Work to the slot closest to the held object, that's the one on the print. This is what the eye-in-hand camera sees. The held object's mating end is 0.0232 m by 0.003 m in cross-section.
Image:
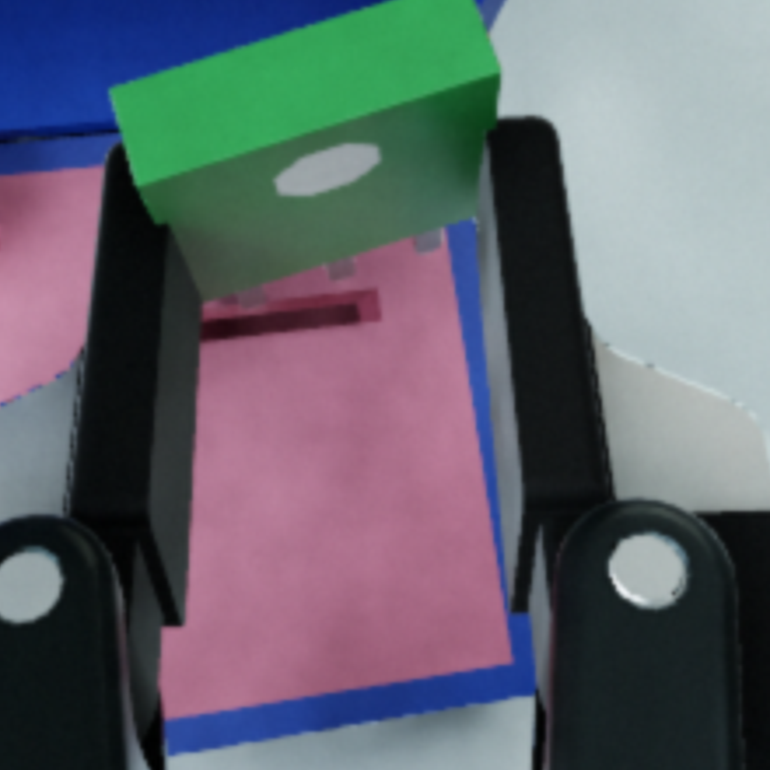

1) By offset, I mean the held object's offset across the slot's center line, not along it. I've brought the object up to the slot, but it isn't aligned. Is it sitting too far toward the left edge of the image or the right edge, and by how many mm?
The right edge, 5.1 mm
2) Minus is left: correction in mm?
-5.1 mm
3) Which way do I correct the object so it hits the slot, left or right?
left
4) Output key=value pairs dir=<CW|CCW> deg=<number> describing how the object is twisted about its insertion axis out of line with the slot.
dir=CCW deg=9.1
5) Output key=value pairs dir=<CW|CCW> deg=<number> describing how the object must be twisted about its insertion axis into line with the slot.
dir=CW deg=9.1
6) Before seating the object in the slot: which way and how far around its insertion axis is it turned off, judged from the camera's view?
counterclockwise 9.1°
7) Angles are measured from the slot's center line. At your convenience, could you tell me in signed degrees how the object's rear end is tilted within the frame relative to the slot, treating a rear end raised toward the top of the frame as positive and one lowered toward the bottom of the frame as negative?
+7.9°
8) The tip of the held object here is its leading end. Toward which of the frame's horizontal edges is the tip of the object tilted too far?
Toward the bottom edge
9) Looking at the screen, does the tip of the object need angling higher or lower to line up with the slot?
Higher
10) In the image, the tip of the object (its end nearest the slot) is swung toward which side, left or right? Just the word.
right
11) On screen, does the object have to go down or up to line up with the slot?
Down
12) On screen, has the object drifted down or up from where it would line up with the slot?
Up
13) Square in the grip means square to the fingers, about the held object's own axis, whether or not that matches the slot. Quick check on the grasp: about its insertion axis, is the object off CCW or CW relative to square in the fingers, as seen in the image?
CCW
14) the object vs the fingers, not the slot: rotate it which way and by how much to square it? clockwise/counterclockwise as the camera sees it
clockwise, 16.0°
